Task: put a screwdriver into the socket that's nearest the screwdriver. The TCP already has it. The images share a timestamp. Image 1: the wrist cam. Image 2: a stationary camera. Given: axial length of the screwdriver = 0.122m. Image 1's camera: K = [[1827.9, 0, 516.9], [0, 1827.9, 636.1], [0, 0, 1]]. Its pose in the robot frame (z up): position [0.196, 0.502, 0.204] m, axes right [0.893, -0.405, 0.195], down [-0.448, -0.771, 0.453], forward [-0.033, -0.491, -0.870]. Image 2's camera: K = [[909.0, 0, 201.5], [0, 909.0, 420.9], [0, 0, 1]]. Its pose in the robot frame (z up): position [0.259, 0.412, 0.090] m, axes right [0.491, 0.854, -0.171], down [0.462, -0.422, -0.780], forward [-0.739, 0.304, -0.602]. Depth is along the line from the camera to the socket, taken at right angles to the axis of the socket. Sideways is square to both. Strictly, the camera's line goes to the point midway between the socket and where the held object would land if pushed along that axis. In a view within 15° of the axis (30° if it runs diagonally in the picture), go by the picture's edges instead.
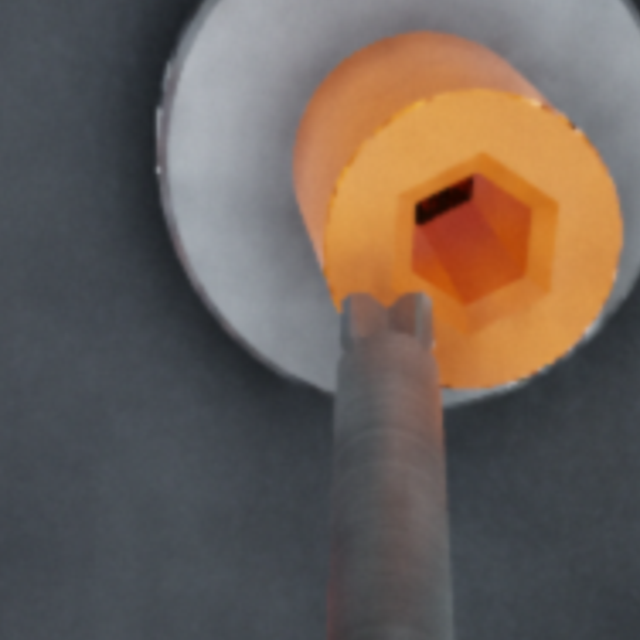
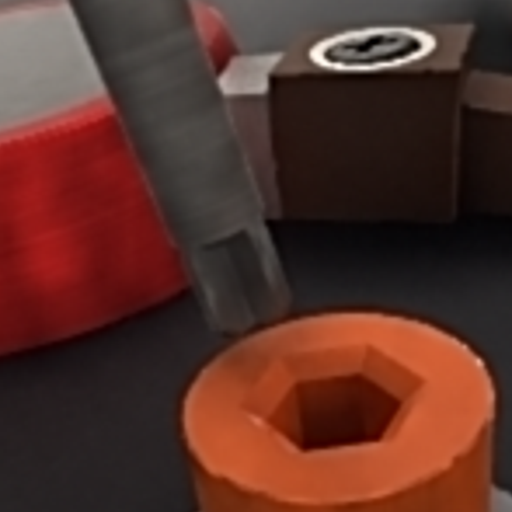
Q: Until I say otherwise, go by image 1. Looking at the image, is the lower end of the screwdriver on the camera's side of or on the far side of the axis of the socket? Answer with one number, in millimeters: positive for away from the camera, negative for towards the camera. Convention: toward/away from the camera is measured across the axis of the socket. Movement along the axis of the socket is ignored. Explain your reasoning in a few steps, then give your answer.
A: Image 1: leading end at [387, 321], socket at [475, 245]
Image 2: leading end at [254, 318], socket at [331, 394]
Let g be the gap along the axis, d the offset away from image 1's camera, and s the offset to the right in image 1
s ≈ -10.3 mm
In image 1 it looks 1.2 mm out along the axis: 0.31 g + 0.95 d + 0.09 s = 1.2
In image 2 it looks 8.1 mm out along the axis: 0.8 g - 0.34 d - 0.49 s = 8.1
Solving: g = 4.2 mm, d = 0.9 mm
=> 0.9
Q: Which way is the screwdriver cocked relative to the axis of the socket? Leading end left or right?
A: right
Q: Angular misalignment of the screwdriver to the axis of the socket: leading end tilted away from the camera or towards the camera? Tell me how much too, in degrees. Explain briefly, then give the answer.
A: Leading end at [387, 321]
30 mm back along its center line: [389, 508]
If it were straight, that would be at [439, 440]
The difference has a component of 39.9 px away from the camera
At about 11.97 px/mm, that's 39.9 / 11.97 = 3.3 mm
Its back end leans asin(3.3 / 30) = 6° that way, so its leading end points towards the camera
=> towards, 6 degrees
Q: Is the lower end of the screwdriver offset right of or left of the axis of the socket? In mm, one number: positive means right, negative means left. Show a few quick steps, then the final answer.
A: Leading end at [387, 321], socket at [475, 245]
Gap along the axis ≈ 4.2 mm
Pushed straight in, it lands at [381, 307]
Its miss has a component of 111.7 px left
Scale that way ≈ 10.83 px/mm
Offset = 111.7 / 10.83 = 10.3 mm
=> -10.3
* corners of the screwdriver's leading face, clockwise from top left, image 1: [344, 284], [428, 283], [429, 357], [347, 358]
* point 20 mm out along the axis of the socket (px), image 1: [517, 310]
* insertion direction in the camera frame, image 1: [-0.19, -0.45, 0.87]
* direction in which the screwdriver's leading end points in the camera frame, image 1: [-0.06, -0.62, 0.78]
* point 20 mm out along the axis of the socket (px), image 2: [310, 189]
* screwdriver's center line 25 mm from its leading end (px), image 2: [152, 60]
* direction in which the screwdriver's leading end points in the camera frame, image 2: [0.36, 0.80, 0.47]
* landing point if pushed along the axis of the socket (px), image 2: [260, 353]
